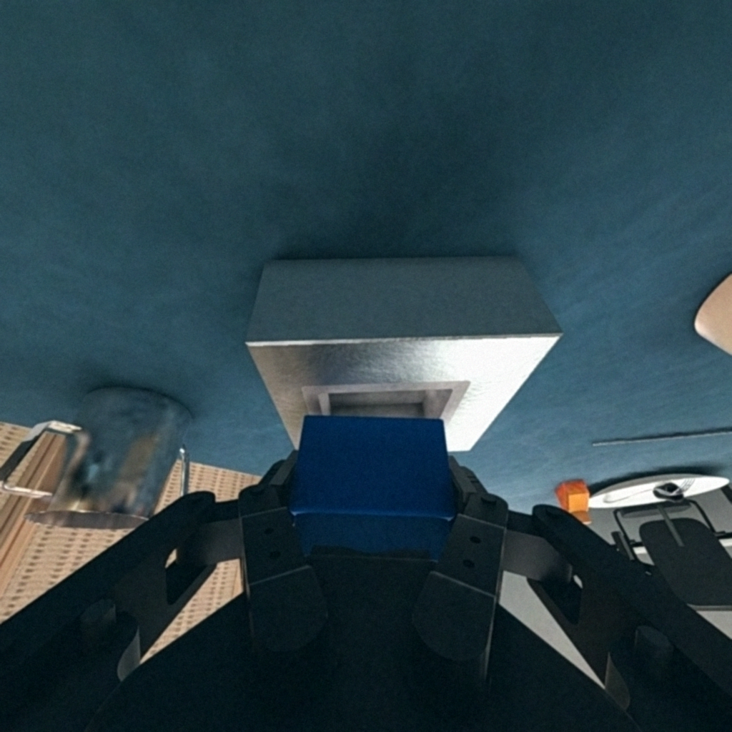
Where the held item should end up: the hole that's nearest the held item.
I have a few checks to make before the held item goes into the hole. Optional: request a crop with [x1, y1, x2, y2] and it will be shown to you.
[270, 300, 540, 570]
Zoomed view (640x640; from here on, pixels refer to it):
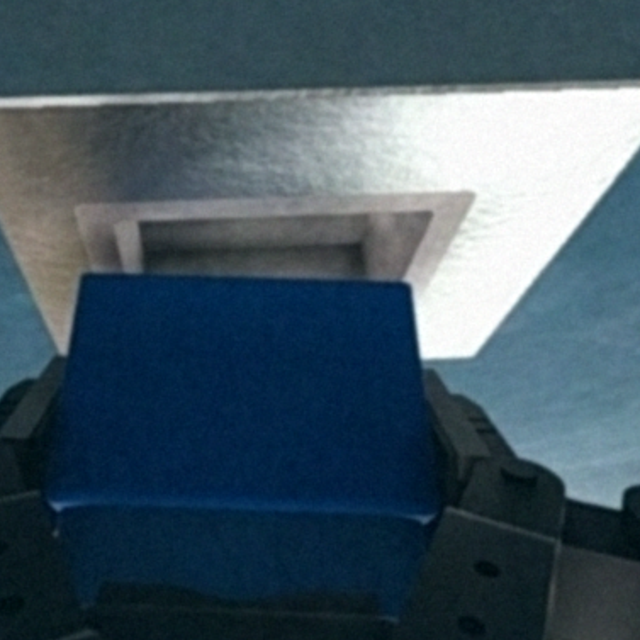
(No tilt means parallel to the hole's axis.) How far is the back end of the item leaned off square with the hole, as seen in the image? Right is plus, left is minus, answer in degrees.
-5°
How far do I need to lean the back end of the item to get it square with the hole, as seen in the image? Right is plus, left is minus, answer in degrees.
5°
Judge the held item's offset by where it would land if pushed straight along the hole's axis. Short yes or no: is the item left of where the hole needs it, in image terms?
Yes
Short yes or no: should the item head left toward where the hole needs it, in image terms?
No
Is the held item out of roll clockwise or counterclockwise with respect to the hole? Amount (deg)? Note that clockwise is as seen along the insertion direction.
counterclockwise, 1 degree
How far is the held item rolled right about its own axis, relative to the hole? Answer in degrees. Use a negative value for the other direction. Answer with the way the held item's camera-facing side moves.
-1
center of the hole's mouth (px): (266, 288)
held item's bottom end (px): (242, 338)
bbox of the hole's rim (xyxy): [112, 210, 436, 346]
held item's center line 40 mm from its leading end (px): (238, 540)
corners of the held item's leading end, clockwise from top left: (78, 271), (413, 281), (362, 388), (120, 380)
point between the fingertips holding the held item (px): (241, 409)
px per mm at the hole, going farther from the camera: 1.9
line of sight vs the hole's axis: 64 degrees
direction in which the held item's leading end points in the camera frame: [0.03, -0.81, 0.58]
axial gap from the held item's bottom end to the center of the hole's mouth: 11.7 mm
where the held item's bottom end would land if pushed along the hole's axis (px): (239, 291)
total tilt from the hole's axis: 5 degrees
